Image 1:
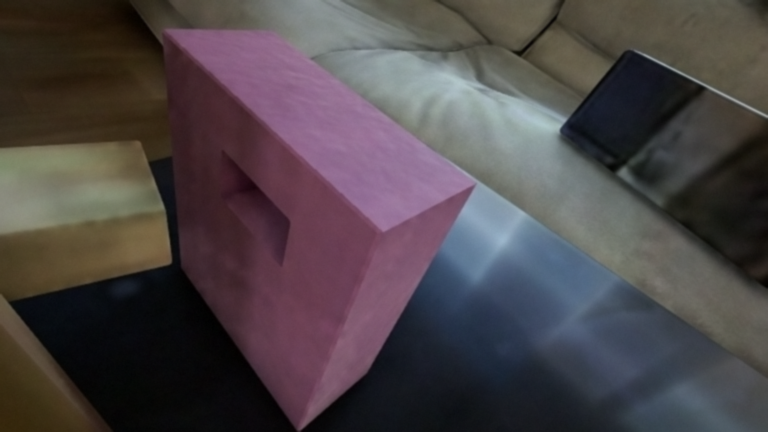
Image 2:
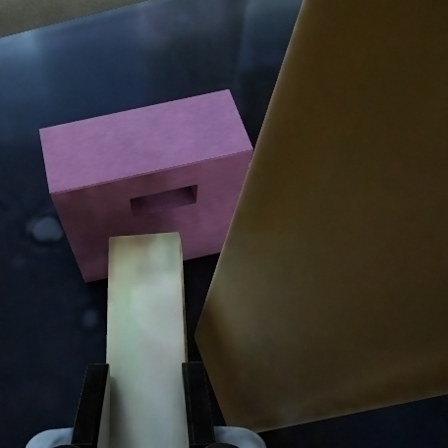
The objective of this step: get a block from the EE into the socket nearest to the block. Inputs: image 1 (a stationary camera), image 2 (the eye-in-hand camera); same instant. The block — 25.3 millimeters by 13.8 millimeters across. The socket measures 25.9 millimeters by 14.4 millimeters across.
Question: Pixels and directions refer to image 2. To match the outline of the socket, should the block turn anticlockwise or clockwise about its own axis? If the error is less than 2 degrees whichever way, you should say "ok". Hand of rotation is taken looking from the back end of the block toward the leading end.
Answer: clockwise

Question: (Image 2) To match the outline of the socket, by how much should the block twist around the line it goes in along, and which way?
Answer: Clockwise, 5.5°.

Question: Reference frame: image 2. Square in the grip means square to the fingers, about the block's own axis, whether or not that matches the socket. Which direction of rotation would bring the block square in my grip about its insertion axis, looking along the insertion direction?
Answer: Clockwise

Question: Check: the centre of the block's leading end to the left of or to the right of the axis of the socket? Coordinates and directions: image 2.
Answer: left

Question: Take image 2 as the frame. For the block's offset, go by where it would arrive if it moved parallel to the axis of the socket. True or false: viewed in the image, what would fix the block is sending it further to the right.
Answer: True
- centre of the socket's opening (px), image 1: (251, 207)
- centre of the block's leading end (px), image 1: (155, 199)
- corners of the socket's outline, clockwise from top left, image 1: (221, 148), (290, 221), (282, 268), (220, 197)
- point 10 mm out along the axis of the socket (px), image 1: (206, 223)
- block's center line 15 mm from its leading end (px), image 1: (59, 212)
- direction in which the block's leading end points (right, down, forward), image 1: [0.79, -0.18, 0.58]
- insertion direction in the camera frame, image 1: [0.67, -0.32, 0.67]
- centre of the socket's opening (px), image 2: (164, 201)
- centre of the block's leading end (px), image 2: (146, 242)
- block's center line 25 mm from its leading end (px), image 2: (147, 307)
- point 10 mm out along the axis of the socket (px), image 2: (170, 223)
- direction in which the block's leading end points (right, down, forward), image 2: [0.00, -0.88, 0.48]
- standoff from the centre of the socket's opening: 15.1 mm
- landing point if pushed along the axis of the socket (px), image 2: (137, 207)
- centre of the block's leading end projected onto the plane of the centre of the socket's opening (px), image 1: (226, 180)

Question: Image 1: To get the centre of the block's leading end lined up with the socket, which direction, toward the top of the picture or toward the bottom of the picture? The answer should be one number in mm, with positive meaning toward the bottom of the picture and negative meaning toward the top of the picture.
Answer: 7.4

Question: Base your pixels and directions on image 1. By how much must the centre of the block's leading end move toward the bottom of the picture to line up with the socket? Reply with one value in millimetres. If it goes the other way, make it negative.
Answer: 7.4
